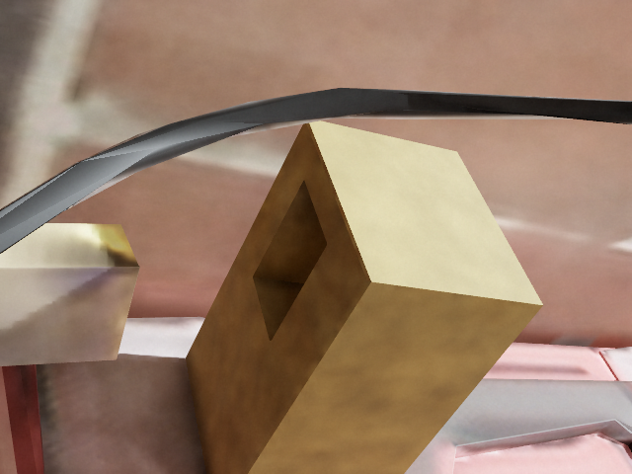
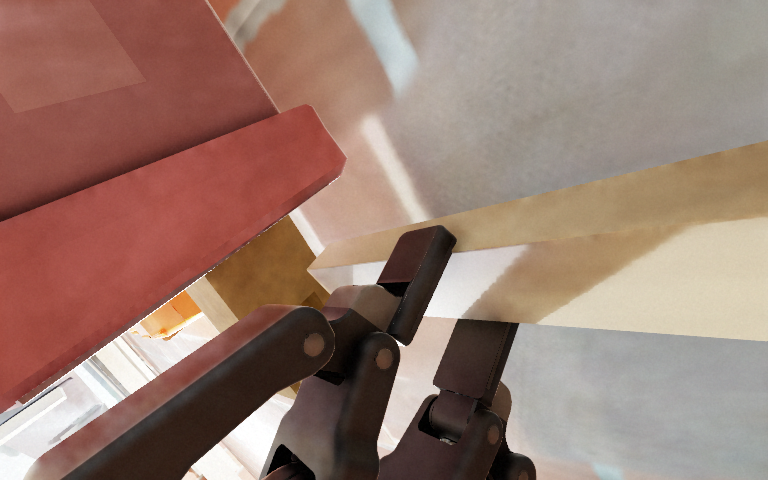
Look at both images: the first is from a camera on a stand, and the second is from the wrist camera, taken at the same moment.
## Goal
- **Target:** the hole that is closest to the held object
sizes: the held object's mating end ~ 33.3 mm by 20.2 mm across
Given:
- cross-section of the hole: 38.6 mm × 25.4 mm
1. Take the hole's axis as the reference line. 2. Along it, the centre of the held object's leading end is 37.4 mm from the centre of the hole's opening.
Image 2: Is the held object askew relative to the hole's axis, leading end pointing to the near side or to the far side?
far side

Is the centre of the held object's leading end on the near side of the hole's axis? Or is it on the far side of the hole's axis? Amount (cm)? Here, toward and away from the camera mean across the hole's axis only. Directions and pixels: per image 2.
1.10 cm to the near side

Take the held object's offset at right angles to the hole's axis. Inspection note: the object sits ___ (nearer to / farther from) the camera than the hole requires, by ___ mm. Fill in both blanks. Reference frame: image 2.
Nearer to, 11.0 mm

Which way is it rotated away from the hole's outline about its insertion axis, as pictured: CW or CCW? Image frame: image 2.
CCW

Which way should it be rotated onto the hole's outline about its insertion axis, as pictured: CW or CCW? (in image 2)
CW

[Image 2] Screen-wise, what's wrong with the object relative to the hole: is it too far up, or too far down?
It's too far up on the screen.

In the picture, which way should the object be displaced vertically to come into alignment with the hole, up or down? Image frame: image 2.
Down

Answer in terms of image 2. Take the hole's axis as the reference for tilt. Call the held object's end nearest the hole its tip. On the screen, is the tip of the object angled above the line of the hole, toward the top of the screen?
Yes

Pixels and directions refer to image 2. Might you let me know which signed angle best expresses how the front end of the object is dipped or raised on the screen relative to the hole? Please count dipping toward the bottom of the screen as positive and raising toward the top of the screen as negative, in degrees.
-2°
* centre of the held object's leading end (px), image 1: [119, 293]
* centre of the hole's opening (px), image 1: [286, 261]
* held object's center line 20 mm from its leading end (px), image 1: [47, 294]
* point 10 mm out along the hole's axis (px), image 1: [253, 257]
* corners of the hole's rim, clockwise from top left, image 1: [304, 179], [327, 244], [270, 342], [252, 276]
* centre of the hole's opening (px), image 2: [316, 327]
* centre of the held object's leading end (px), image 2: [337, 277]
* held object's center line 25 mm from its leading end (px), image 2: [360, 275]
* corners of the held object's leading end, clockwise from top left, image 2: [328, 243], [366, 283], [345, 310], [305, 269]
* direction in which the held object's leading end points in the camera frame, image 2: [-0.58, 0.11, 0.81]
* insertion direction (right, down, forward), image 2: [-0.68, 0.13, 0.72]
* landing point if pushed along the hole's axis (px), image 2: [302, 280]
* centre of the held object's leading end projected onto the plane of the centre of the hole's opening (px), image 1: [241, 306]

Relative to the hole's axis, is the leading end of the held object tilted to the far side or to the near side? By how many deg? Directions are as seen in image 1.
3 deg to the far side

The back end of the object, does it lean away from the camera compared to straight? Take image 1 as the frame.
No
